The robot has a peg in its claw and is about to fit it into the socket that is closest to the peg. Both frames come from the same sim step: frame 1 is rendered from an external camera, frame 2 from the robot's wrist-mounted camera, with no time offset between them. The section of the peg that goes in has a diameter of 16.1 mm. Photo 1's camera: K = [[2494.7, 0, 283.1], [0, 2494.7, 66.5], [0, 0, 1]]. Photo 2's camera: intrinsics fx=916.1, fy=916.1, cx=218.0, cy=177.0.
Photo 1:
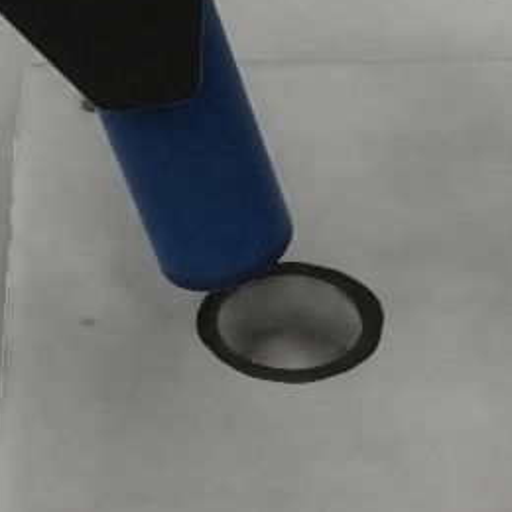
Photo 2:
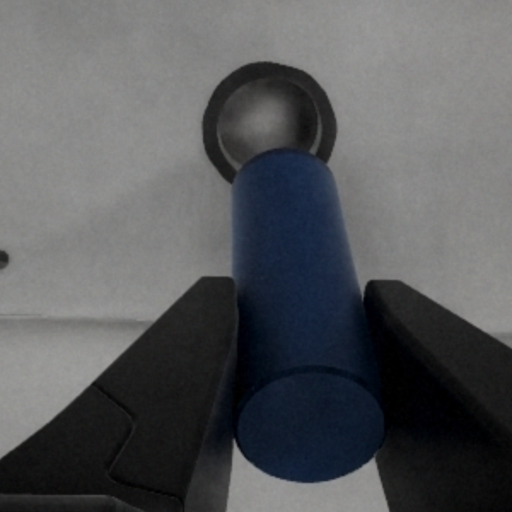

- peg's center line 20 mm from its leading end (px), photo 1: (176, 112)
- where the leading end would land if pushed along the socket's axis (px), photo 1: (225, 333)
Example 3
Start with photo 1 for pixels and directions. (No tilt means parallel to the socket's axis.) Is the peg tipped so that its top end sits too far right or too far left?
left
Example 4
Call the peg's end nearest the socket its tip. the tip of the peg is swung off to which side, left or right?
right
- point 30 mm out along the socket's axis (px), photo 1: (296, 113)
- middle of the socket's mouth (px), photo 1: (290, 321)
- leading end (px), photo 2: (283, 193)
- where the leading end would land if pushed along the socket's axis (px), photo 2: (279, 177)
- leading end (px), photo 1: (226, 246)
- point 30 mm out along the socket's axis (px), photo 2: (277, 163)
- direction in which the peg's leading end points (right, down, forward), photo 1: [0.26, 0.78, 0.58]
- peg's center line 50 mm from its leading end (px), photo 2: (311, 428)
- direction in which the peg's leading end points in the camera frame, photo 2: [0.01, -0.47, 0.89]
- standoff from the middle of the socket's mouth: 13 mm
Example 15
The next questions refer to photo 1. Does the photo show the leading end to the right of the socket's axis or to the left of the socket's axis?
left
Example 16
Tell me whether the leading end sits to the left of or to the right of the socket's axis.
left
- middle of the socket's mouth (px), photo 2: (269, 130)
